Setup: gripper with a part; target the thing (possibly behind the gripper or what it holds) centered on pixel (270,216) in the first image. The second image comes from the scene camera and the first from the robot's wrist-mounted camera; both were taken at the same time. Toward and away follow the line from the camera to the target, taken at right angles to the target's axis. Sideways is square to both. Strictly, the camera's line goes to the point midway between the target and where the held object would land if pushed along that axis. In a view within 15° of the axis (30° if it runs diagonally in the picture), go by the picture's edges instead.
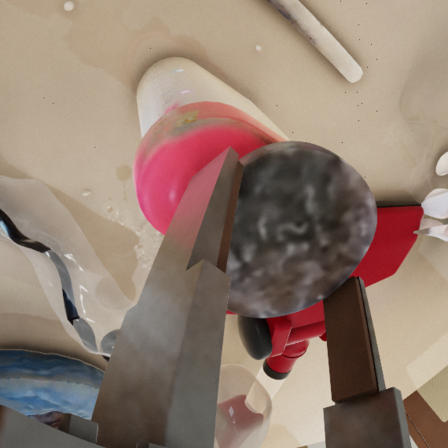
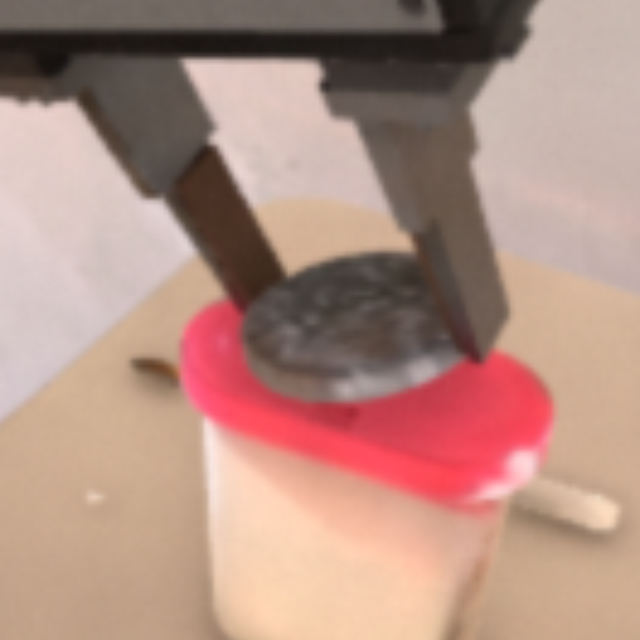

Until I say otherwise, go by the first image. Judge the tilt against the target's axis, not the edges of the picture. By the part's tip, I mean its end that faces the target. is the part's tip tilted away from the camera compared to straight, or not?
yes

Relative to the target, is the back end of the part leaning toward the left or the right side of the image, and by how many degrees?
Toward the left side, 2 degrees
